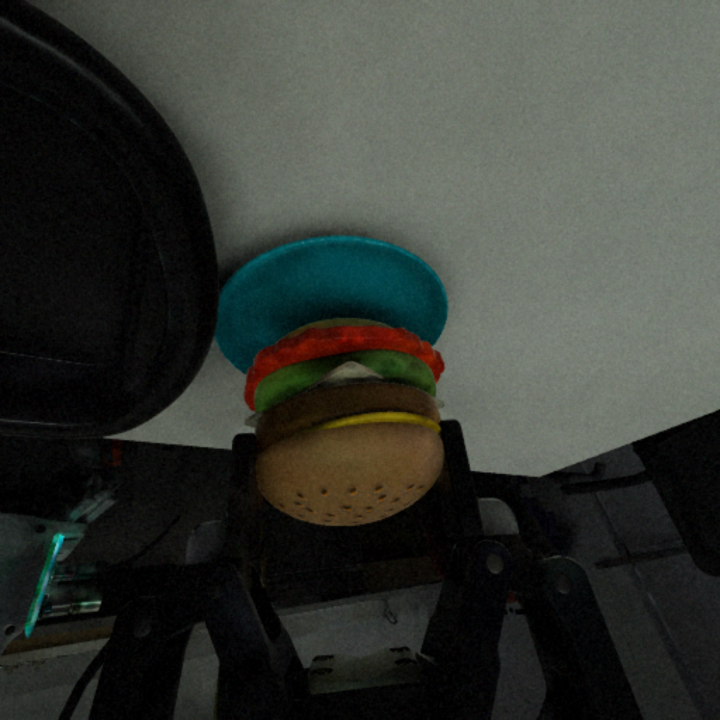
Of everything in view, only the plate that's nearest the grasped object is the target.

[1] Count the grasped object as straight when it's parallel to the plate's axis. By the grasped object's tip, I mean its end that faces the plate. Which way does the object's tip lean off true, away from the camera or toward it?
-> Toward
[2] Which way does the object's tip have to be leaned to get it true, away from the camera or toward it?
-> Away
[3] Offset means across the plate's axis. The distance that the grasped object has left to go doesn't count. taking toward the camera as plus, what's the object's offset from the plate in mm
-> -6.3 mm
